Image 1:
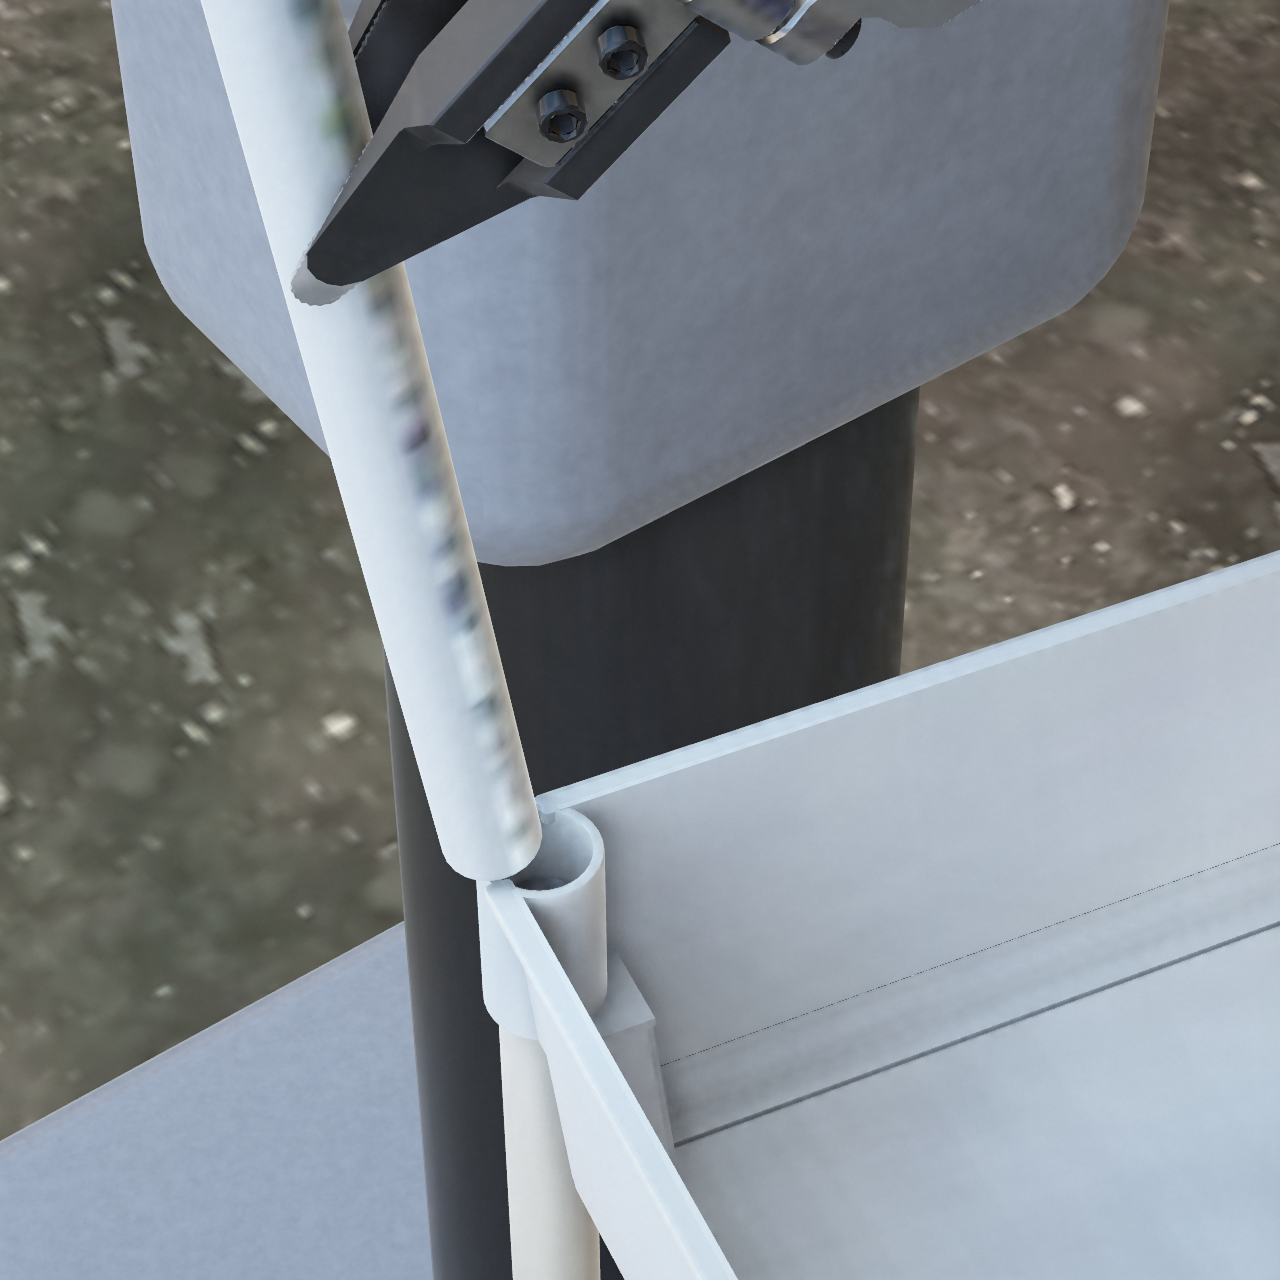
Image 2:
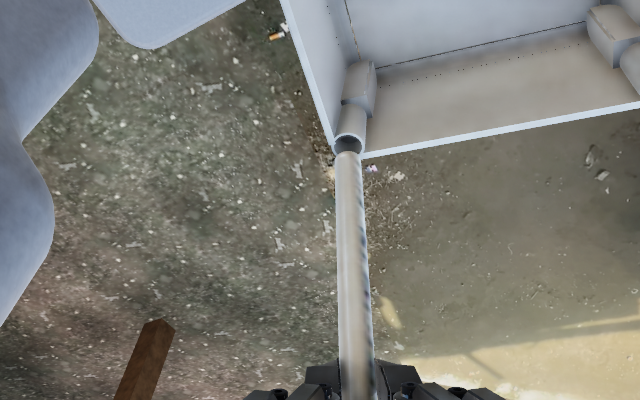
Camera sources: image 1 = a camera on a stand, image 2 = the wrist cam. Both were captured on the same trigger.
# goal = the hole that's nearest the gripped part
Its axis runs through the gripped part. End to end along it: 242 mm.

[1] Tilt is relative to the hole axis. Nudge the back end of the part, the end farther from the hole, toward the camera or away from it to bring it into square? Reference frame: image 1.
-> Away from it
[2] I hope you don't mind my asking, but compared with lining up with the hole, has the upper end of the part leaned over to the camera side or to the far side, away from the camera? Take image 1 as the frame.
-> Camera side
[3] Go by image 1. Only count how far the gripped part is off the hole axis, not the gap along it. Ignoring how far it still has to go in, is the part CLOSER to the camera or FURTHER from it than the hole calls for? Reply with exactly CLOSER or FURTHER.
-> CLOSER
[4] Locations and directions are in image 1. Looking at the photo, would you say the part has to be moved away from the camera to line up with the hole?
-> Yes
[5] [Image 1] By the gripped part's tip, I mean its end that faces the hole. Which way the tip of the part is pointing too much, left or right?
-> It points too much to the right.
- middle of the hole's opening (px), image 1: (539, 849)
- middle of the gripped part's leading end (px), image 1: (492, 840)
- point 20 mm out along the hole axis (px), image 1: (535, 752)
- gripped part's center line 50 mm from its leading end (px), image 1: (432, 614)
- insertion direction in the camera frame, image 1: [0.01, 0.71, 0.70]
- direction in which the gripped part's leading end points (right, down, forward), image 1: [0.12, 0.63, 0.77]
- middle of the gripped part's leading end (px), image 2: (347, 160)
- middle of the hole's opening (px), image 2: (347, 146)
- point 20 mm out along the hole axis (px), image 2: (345, 169)
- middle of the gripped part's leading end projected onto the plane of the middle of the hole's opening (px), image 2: (348, 156)
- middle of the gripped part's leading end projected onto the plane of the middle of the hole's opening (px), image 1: (493, 856)
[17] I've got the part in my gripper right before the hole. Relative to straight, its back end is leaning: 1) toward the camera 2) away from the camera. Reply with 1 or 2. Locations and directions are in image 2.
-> 2
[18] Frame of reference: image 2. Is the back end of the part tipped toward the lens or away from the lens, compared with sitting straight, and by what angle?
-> Away from the lens, 7.1°
